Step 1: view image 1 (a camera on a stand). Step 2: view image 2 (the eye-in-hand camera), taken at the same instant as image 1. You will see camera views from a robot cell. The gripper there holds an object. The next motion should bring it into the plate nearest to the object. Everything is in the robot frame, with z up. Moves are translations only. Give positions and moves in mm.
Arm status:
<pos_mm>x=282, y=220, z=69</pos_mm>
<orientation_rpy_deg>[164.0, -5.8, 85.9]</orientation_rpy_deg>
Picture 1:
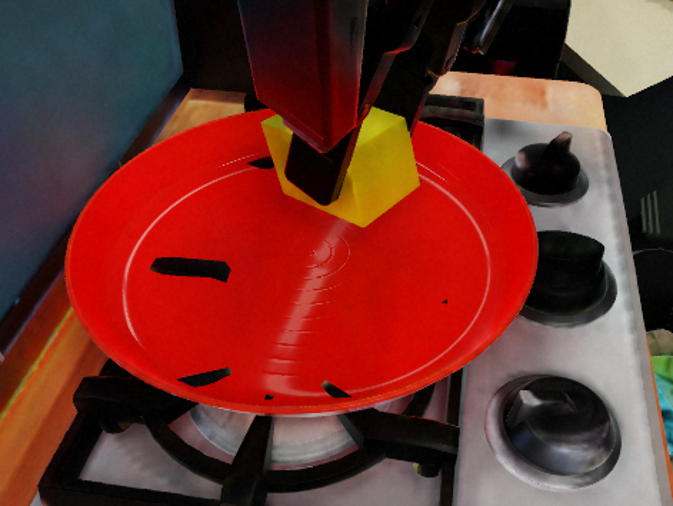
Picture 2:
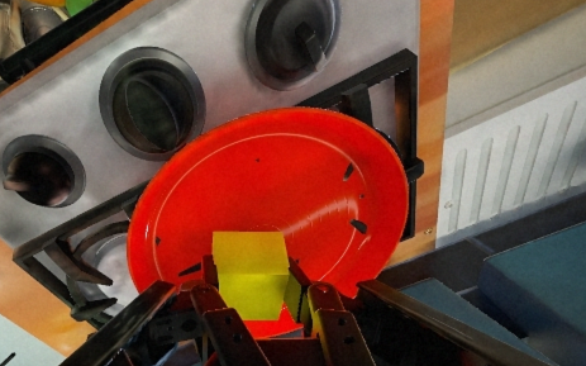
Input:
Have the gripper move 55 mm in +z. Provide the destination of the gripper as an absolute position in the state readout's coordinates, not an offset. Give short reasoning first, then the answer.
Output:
Now at x=282, y=220, z=69
Move by x=0, y=0, z=55
x: 282 + 0 = 282
y: 220 + 0 = 220
z: 69 + 55 = 124
=> x=282, y=220, z=124
